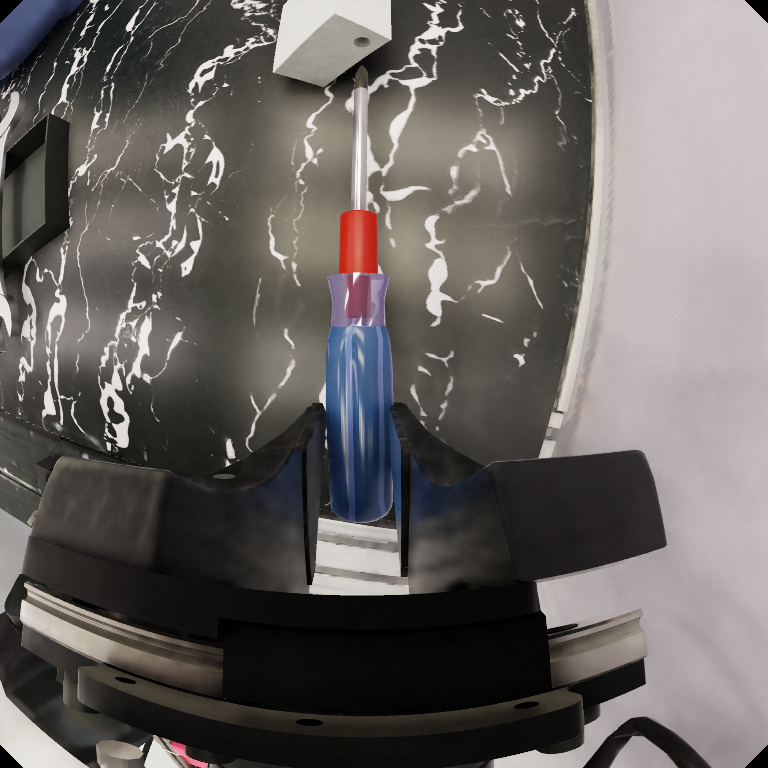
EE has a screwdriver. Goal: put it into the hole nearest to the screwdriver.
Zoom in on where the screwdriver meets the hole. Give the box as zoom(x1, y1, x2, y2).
zoom(300, 10, 400, 110)
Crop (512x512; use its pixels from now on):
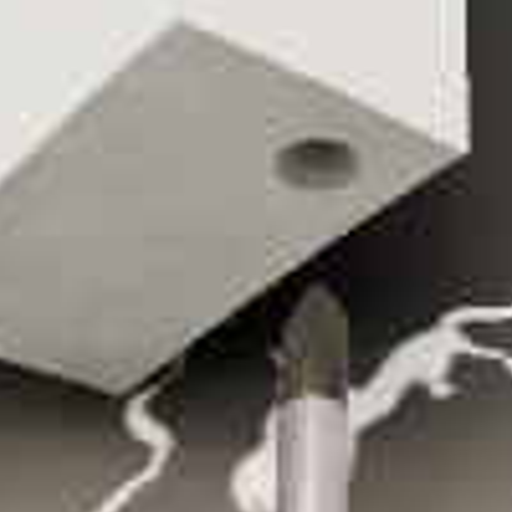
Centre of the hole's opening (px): [318, 165]
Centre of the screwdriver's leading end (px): [316, 287]
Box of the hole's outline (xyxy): [272, 139, 363, 191]
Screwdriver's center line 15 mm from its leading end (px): [312, 407]
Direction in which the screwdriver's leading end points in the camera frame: [0.00, -0.99, -0.16]
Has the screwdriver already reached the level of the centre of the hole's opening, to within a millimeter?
No
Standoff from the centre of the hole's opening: 19 mm
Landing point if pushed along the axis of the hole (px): [319, 148]
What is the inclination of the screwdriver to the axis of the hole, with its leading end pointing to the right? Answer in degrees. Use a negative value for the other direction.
0
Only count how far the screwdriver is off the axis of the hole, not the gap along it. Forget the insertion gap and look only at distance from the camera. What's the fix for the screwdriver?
Move it away from the camera.
